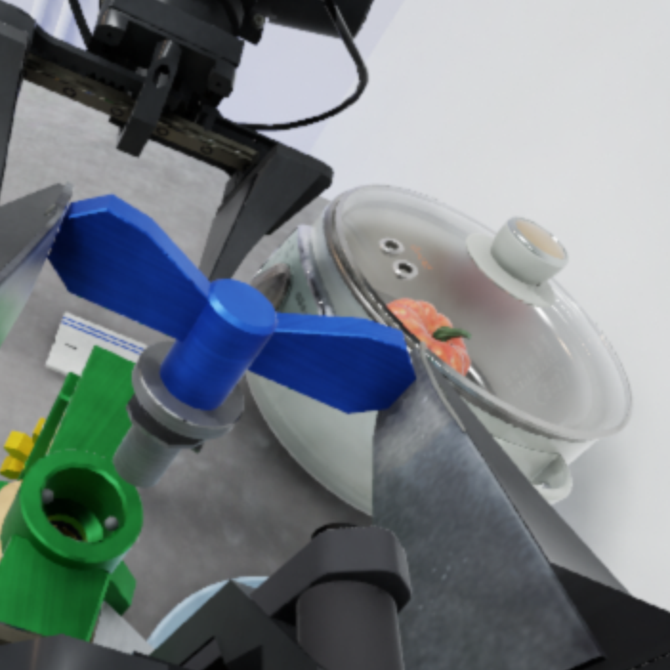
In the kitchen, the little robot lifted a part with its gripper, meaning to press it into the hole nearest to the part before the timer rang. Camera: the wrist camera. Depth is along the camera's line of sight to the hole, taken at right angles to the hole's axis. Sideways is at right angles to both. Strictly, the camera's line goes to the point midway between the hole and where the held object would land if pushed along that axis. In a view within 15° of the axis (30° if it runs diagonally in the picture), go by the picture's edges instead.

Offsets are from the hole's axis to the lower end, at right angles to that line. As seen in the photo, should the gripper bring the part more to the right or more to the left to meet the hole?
It should bring it more to the left.
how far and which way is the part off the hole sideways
5.9 mm right
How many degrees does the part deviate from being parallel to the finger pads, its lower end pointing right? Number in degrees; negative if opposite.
+1
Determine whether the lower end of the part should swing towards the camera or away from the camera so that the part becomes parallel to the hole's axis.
Away
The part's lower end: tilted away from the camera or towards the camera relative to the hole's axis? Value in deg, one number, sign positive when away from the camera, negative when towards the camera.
-4
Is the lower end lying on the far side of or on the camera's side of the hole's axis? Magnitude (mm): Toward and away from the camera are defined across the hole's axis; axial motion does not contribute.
Far side, 7.1 mm
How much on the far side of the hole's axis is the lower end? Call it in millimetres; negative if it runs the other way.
+7.1
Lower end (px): (134, 469)
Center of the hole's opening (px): (84, 501)
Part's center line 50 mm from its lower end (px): (239, 311)
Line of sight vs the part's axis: 44°
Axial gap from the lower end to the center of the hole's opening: 10.8 mm
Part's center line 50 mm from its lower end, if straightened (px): (235, 320)
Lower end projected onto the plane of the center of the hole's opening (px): (118, 494)
